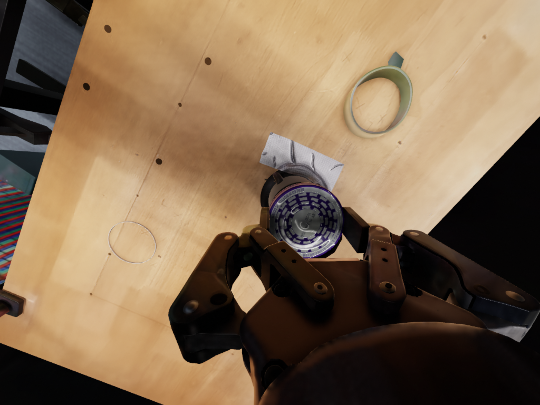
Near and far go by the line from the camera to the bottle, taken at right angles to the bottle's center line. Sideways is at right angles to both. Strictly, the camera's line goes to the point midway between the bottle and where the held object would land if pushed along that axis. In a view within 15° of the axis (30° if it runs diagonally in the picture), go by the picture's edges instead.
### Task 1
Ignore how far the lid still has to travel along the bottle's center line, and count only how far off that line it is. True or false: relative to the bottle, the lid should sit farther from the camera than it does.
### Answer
True

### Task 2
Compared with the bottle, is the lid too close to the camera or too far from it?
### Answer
Too close

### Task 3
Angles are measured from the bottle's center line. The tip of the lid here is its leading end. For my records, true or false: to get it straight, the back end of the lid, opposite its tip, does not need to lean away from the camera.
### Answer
False
